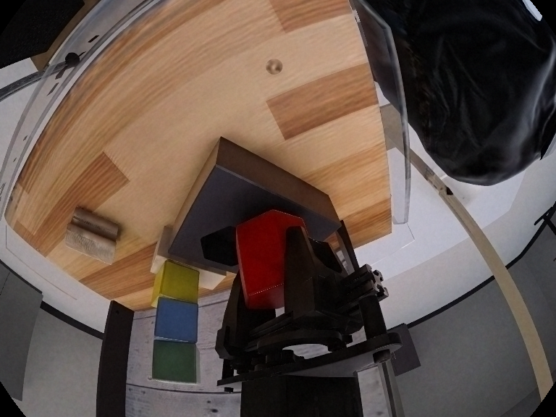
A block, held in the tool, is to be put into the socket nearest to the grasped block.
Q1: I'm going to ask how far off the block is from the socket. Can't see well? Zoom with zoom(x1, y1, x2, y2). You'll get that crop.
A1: zoom(170, 110, 380, 320)
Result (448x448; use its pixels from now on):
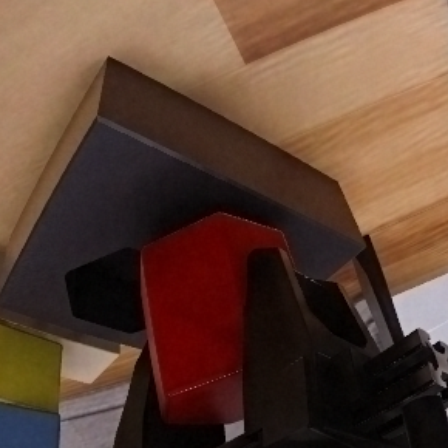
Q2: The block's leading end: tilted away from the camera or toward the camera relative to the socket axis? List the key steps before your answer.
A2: Leading end at [209, 262]
30 mm back along its center line: [236, 361]
If it were straight, that would be at [222, 358]
The difference has a component of 6.2 px away from the camera
At about 2.05 px/mm, that's 6.2 / 2.05 = 3.0 mm
Its rear end leans asin(3.0 / 30) = 6° that way, so its leading end points toward the camera
So: toward
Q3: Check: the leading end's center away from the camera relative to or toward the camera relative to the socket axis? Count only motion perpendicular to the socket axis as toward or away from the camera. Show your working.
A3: Leading end at [209, 262], socket at [129, 295]
Gap along the axis ≈ 6.9 mm
Pushed straight in, it lands at [206, 244]
Its miss has a component of 47.3 px toward the camera
Scale that way ≈ 2.16 px/mm
Offset = 47.3 / 2.16 = 21.9 mm
So: toward
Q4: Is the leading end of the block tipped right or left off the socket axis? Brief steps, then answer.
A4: Leading end at [209, 262]
30 mm back along its center line: [236, 361]
If it were straight, that would be at [222, 358]
The difference has a component of 15.0 px right
At about 4.19 px/mm, that's 15.0 / 4.19 = 3.6 mm
Its rear end leans asin(3.6 / 30) = 7° that way, so its leading end points left
So: left
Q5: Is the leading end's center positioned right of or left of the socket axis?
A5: right
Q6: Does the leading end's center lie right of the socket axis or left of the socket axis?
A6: right
